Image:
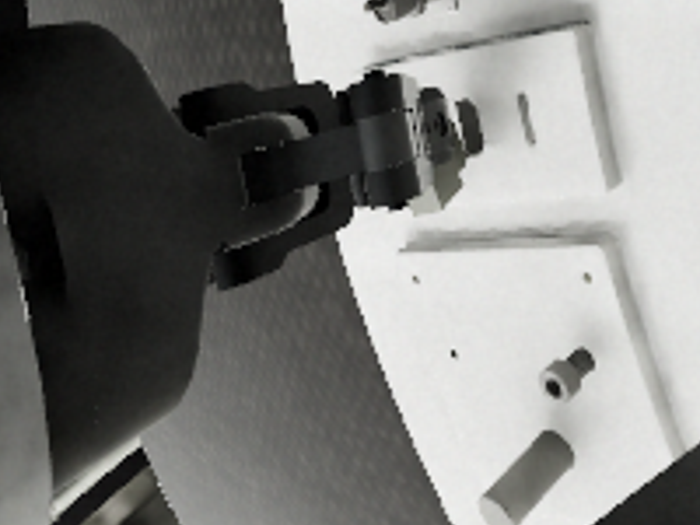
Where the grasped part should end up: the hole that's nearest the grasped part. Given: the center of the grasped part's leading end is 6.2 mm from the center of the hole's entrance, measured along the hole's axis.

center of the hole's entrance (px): [470, 127]
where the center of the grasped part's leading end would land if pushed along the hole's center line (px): [464, 137]
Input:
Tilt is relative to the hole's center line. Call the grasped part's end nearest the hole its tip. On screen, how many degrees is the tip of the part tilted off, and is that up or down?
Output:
12°, up
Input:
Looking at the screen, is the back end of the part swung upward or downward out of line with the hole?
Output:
downward
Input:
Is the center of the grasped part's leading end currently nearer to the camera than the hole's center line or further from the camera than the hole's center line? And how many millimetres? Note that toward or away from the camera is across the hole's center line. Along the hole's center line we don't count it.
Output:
further, 5 mm
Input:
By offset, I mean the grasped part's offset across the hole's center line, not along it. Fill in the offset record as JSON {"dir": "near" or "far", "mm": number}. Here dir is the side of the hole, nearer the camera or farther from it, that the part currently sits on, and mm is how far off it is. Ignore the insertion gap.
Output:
{"dir": "far", "mm": 5}
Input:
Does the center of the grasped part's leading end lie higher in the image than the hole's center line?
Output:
no
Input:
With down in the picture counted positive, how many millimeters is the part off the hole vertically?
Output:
2 mm
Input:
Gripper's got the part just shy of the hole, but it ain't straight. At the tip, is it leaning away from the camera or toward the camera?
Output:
Away
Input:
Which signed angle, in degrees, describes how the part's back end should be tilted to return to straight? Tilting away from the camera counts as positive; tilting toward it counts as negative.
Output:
+12°
